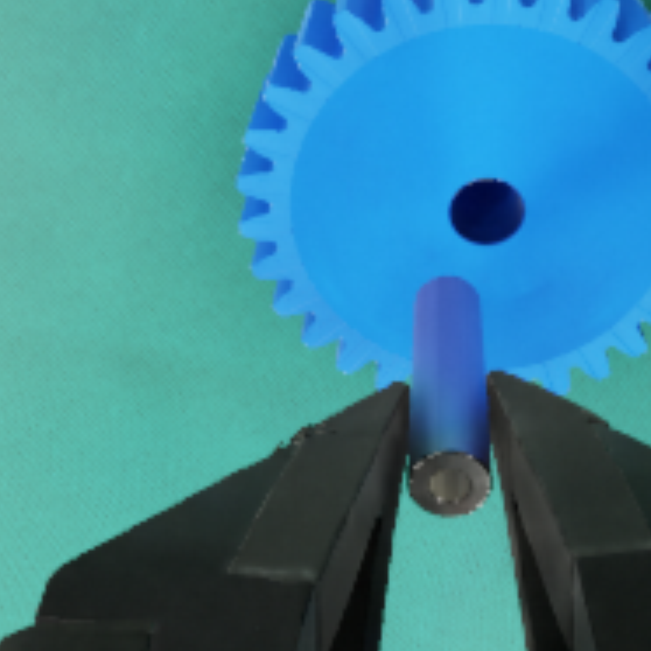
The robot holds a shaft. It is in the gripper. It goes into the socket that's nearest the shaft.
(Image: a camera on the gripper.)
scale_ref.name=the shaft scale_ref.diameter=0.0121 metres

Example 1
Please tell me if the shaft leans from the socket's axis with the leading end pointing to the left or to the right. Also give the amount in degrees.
Right, 1°
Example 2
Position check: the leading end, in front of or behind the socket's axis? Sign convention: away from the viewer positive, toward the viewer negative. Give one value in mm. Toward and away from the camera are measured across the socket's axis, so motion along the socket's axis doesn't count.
7.6
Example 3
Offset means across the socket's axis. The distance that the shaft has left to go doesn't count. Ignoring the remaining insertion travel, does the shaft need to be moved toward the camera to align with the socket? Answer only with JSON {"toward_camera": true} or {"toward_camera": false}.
{"toward_camera": true}
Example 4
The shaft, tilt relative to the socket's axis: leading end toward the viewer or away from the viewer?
Away
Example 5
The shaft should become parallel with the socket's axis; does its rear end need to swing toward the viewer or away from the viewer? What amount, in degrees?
Away, 4°
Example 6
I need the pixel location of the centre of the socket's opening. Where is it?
[487, 212]
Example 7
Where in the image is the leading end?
[447, 304]
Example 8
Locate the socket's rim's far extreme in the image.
[489, 243]
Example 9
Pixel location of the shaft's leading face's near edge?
[444, 274]
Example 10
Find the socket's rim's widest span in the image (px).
72 px
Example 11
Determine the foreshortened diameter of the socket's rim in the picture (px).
63 px
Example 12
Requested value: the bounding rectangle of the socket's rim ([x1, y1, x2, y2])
[451, 180, 522, 243]
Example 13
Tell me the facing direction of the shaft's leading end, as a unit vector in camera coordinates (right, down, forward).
[0.03, -0.56, 0.83]
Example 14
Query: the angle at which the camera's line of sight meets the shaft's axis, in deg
29°
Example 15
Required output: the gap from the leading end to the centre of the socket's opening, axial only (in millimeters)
19.9 mm
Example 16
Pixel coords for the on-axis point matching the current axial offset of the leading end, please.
[494, 263]
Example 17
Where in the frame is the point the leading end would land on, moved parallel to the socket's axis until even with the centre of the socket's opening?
[444, 250]
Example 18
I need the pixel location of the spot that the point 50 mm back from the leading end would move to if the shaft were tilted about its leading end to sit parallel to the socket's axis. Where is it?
[457, 490]
